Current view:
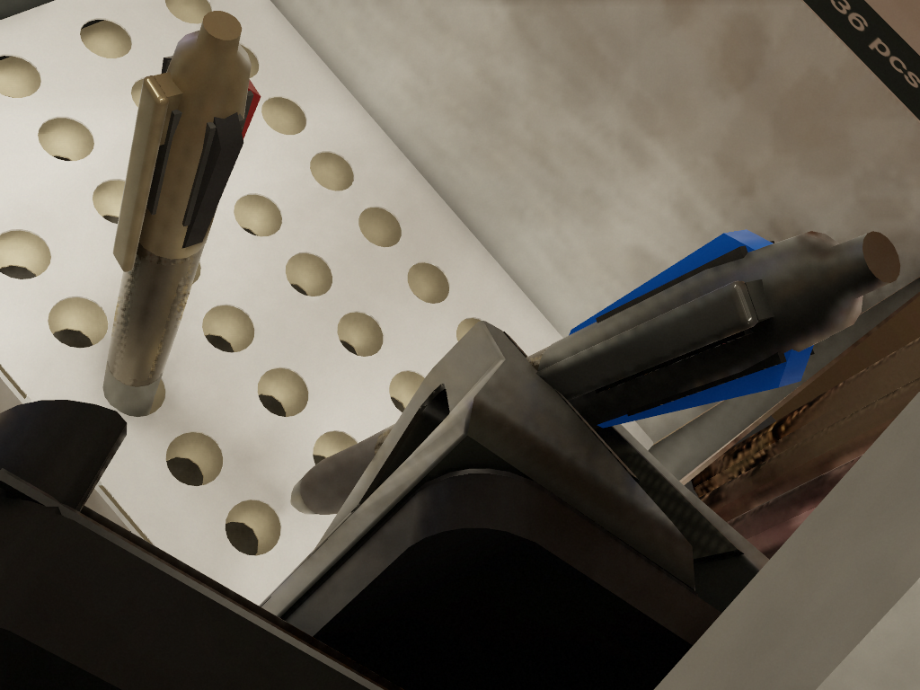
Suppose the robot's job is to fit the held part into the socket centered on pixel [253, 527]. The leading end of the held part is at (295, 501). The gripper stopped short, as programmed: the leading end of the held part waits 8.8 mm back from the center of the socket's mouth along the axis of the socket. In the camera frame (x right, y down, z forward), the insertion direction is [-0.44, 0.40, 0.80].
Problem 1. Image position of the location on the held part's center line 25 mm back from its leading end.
(344, 481)
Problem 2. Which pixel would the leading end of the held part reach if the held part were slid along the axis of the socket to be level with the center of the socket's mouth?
(283, 513)
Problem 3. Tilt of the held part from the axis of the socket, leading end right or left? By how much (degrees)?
4° left
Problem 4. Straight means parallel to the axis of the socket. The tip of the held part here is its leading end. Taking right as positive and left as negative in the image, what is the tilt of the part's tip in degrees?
-4°
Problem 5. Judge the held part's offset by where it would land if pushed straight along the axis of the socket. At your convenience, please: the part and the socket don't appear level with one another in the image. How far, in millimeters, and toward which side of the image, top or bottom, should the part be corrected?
Toward the bottom, 4 mm
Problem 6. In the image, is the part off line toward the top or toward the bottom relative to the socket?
Toward the top
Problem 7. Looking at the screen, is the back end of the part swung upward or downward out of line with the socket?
downward
